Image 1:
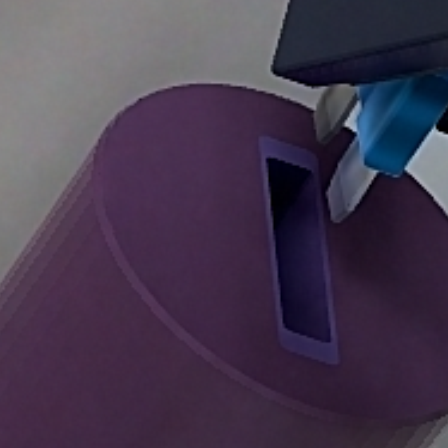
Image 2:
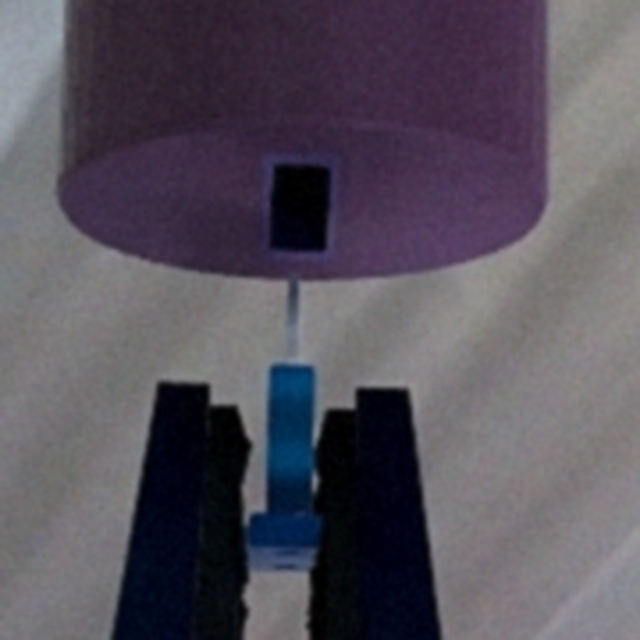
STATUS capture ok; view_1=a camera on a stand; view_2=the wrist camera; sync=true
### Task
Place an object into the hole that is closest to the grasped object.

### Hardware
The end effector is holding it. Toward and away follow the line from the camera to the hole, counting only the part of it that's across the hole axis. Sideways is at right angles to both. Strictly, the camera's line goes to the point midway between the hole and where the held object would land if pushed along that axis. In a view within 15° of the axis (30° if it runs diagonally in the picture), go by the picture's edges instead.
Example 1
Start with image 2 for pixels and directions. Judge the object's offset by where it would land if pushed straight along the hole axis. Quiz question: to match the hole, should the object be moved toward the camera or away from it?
Toward it

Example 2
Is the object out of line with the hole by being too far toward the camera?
No

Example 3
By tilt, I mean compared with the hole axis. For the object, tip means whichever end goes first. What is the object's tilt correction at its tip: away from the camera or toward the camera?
The tip needs 5° away from the camera.

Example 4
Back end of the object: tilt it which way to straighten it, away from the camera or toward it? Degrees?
Toward the camera, 5°

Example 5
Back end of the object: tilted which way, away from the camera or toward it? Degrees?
Away from the camera, 5°
